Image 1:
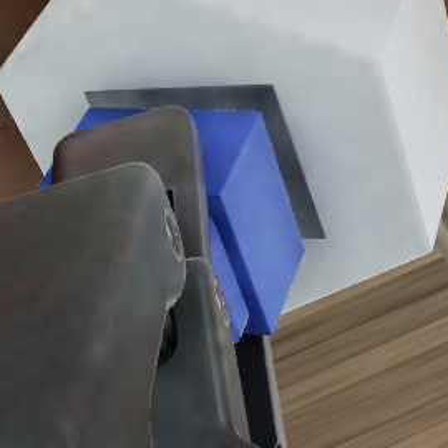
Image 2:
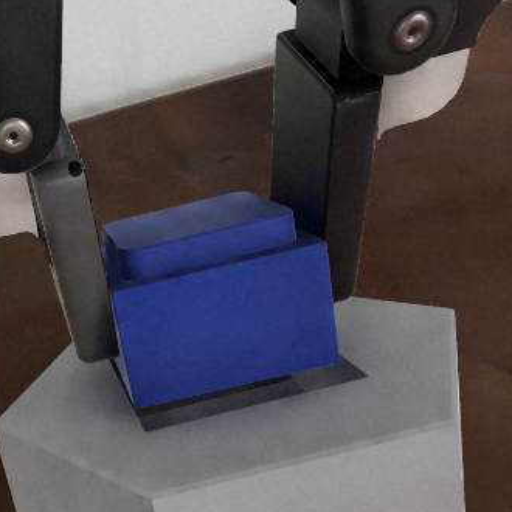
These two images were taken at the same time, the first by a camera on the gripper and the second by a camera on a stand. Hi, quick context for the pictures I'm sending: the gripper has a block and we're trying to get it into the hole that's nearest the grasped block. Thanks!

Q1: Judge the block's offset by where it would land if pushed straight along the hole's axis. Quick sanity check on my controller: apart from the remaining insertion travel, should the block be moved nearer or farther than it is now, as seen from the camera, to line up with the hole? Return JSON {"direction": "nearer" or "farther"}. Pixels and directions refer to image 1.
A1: {"direction": "nearer"}
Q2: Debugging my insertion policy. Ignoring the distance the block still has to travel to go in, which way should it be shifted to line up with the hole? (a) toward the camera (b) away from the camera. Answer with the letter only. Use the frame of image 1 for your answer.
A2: a
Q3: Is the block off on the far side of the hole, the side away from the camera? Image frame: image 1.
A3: Yes
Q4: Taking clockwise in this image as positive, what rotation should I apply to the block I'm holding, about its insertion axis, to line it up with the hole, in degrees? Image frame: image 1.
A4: -2°
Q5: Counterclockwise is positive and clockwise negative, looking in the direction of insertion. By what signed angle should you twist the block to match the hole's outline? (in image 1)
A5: +2°
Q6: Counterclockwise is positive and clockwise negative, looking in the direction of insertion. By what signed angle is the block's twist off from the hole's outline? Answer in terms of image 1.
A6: -2°
